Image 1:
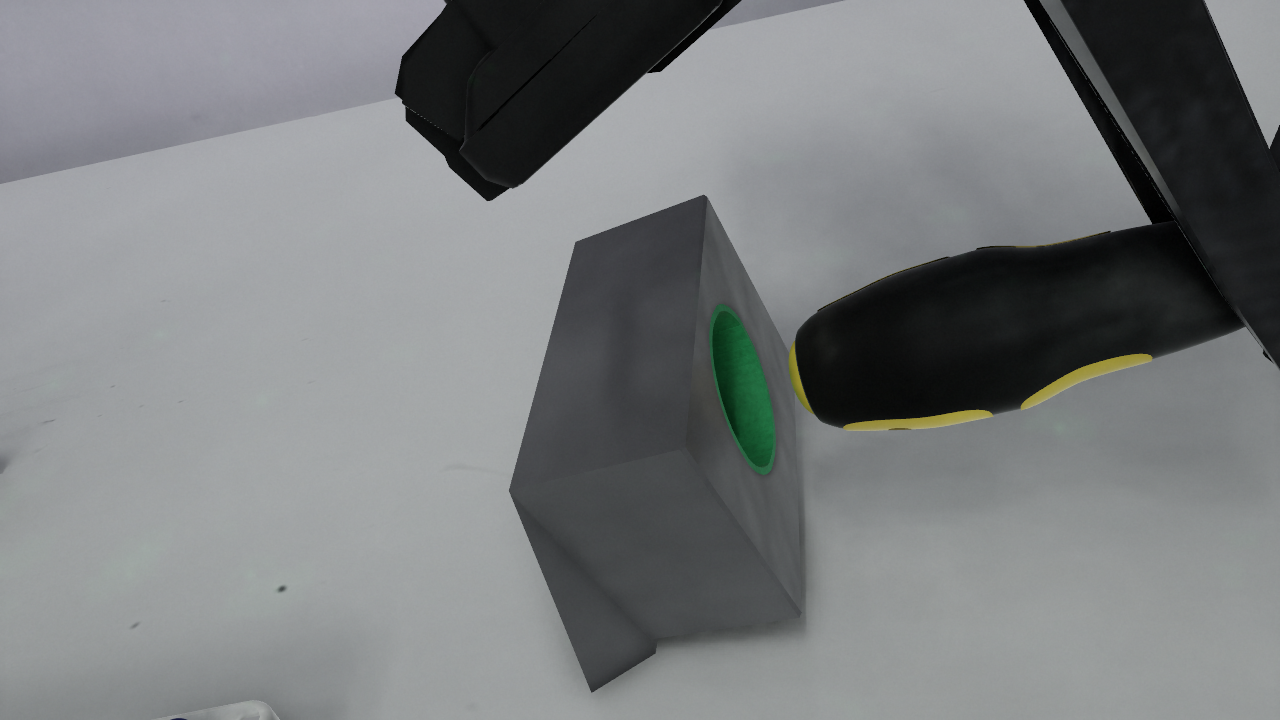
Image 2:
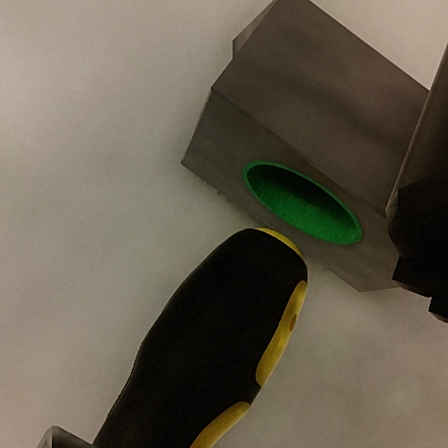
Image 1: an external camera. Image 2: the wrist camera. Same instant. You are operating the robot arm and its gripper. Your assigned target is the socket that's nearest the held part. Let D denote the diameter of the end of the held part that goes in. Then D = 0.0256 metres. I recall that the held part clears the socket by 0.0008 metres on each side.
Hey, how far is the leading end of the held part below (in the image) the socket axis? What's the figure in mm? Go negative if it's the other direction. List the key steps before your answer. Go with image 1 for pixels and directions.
Leading end at (793, 380), socket at (744, 388)
Gap along the axis ≈ 7.9 mm
Pushed straight in, it lands at (749, 391)
Its miss has a component of 4.5 px toward the bottom of the picture
Scale that way ≈ 5.78 px/mm
Offset = 4.5 / 5.78 = 0.8 mm
Final answer: 0.8
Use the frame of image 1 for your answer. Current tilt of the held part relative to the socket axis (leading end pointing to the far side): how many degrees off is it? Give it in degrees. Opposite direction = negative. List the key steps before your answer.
If it were straight, the held part would be seen about 77° from end-on
It's seen about 77° from end-on
Its back end leans 77 - 77 = 0°
Final answer: 0
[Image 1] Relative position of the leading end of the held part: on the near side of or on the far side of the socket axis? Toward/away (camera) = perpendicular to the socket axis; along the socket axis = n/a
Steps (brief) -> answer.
Image 1: leading end at (793, 380), socket at (744, 388)
Image 2: leading end at (282, 238), socket at (299, 204)
Let g be the gap along the axis, d the offset away from image 1's camera, and s the offset downward in image 1
s ≈ 0.8 mm
In image 1 it looks 8.3 mm out along the axis: 0.96 g + 0.29 d = 8.3
In image 2 it looks 0.9 mm across the axis (right is positive): 0.59 d - 0.81 s = 0.9
Solving: g = 7.9 mm, d = 2.6 mm
Final answer: Far side
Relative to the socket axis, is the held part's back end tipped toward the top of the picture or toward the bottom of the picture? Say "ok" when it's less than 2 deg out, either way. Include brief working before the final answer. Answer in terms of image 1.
Leading end at (793, 380)
50 mm back along its center line: (1116, 299)
If it were straight, that would be at (1115, 295)
The difference has a component of 3.8 px toward the bottom of the picture
At about 6.78 px/mm, that's 3.8 / 6.78 = 0.6 mm
Its back end leans asin(0.6 / 50) = 1° that way, so its leading end points toward the top of the picture
Final answer: ok
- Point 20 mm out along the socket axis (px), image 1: (859, 358)
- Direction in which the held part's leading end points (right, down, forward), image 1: [-0.89, 0.25, 0.39]
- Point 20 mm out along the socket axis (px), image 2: (251, 279)
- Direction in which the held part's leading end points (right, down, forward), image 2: [0.55, -0.79, 0.27]
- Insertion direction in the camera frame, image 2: [0.54, -0.79, 0.28]
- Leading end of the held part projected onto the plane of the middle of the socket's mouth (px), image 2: (300, 210)
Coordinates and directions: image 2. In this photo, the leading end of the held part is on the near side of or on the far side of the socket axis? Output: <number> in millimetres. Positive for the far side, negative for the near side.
2.5
